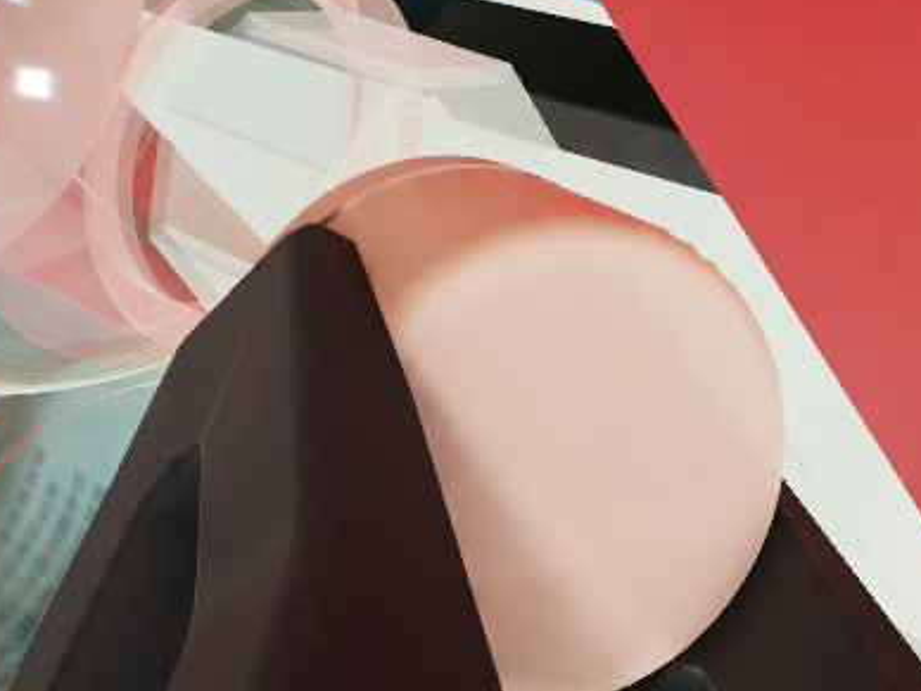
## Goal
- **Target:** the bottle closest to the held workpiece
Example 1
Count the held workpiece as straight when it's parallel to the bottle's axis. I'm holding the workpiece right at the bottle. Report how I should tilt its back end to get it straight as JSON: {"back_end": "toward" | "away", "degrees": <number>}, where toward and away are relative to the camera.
{"back_end": "away", "degrees": 23}

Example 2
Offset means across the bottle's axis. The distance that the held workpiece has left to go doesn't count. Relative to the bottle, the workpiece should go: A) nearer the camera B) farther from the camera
B

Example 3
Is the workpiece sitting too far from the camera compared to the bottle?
No

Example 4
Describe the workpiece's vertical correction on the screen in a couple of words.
Move it up

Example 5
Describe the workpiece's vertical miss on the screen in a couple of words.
Too far down
